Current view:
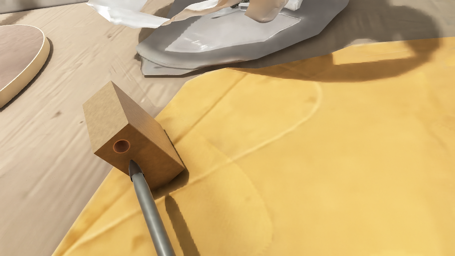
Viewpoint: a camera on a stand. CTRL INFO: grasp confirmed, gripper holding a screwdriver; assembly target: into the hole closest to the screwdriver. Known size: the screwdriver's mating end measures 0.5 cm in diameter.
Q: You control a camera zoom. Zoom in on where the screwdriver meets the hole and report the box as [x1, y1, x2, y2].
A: [80, 110, 180, 210]
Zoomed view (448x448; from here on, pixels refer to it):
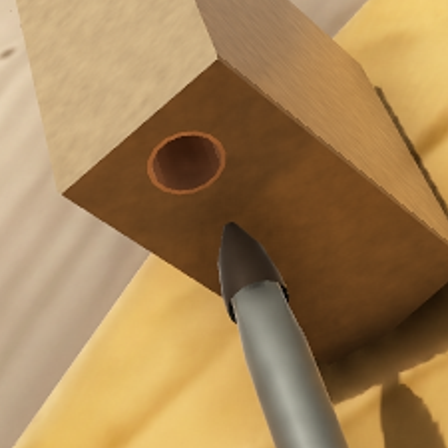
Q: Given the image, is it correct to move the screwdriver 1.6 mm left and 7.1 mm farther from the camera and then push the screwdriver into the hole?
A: No. That move goes the wrong way. Swing the screwdriver's rear end 3° closer to the camera, pivoting on its leading end. Shift the screwdriver 1.6 mm left and 7.1 mm closer to the camera. Then guide it straight in.
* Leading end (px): (230, 227)
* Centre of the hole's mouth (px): (187, 163)
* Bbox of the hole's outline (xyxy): [152, 135, 221, 190]
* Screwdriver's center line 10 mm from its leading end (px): (258, 303)
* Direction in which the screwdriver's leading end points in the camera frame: [-0.46, -0.55, 0.70]
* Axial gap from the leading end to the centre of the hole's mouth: 1.5 mm
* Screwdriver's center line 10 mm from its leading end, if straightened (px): (256, 299)
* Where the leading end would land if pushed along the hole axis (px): (226, 217)
